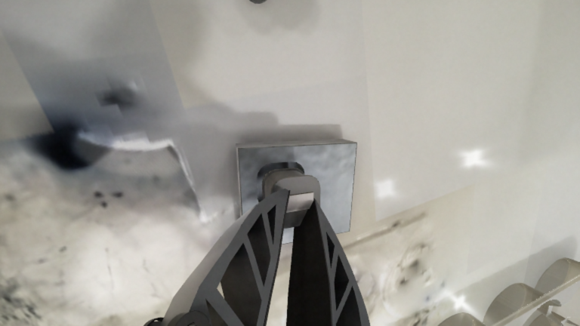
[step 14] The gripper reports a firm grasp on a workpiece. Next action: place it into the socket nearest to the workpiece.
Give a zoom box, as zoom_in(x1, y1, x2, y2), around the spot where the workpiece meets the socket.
zoom_in(220, 110, 330, 220)
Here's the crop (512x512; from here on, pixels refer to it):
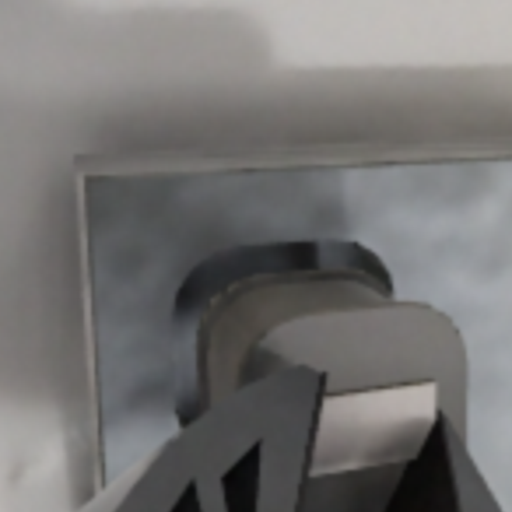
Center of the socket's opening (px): (287, 353)
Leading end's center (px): (300, 373)
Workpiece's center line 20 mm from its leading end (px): (358, 427)
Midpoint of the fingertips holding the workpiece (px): (346, 407)
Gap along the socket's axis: 10.4 mm
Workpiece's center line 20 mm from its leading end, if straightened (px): (352, 439)
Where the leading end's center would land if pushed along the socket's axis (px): (279, 346)
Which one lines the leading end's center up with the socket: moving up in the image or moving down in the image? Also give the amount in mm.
Down, 1.1 mm
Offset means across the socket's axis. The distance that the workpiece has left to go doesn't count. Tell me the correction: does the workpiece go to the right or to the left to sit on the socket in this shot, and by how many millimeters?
To the right, 1.1 millimeters
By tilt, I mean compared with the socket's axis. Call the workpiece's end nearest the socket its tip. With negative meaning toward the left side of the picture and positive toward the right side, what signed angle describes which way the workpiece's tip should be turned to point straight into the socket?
+2°
